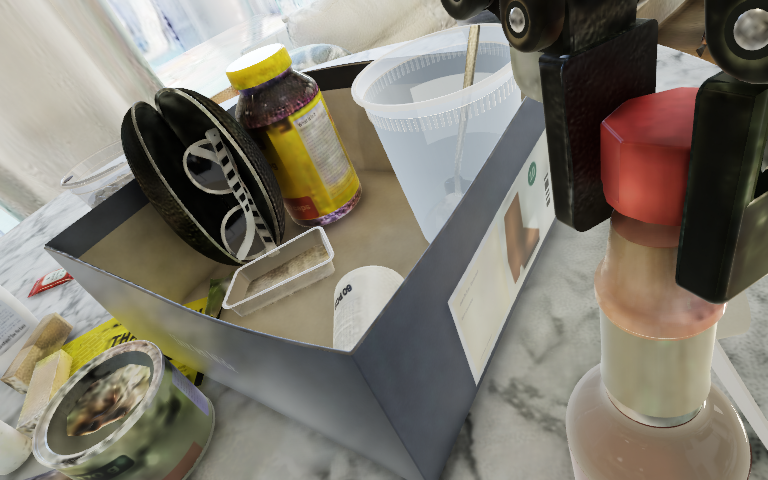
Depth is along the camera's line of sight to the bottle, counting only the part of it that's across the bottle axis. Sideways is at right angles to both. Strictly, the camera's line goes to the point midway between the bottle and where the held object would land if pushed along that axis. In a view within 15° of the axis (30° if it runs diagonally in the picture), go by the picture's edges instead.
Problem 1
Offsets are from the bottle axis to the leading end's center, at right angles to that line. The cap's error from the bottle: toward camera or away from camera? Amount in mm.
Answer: Toward camera, 0.6 mm.

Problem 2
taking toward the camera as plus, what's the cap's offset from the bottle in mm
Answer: +0.6 mm

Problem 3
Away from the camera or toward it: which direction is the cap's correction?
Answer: Away from the camera.

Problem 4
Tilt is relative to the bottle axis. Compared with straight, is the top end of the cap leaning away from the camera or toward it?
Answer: Away

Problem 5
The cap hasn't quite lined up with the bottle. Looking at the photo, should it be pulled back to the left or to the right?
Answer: It should be pulled back to the left.

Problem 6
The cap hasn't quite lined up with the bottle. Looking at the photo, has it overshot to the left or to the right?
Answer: It has overshot to the right.
